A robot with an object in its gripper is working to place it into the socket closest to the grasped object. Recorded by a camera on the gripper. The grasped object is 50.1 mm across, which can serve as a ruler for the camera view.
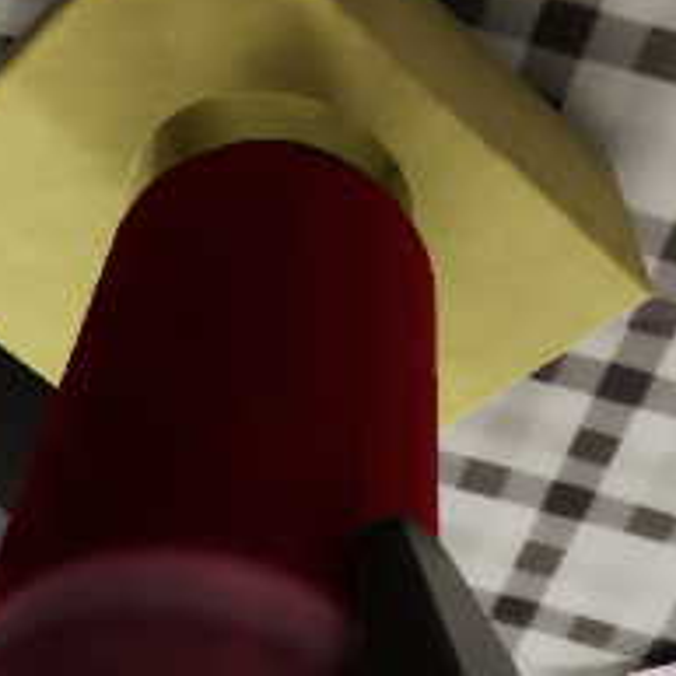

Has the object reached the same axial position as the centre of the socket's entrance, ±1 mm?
No

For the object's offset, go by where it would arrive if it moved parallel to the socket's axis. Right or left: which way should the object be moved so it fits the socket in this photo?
left

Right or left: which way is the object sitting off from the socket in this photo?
right

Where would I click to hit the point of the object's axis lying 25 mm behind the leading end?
(255, 372)

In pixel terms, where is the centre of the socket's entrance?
(268, 217)

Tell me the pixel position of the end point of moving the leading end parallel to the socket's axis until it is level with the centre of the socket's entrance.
(284, 209)

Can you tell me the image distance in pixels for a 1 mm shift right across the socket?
5.8

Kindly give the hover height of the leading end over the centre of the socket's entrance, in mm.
13.8

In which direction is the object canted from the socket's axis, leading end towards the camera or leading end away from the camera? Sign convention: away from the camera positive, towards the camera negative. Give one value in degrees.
8

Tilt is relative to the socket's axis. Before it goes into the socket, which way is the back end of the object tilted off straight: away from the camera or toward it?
The back end is tilted 8° toward the camera.

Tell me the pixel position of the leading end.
(274, 265)

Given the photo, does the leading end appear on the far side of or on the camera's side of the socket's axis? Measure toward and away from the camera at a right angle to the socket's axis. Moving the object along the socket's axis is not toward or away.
Camera's side

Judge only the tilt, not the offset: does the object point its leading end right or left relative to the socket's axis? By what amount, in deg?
0°
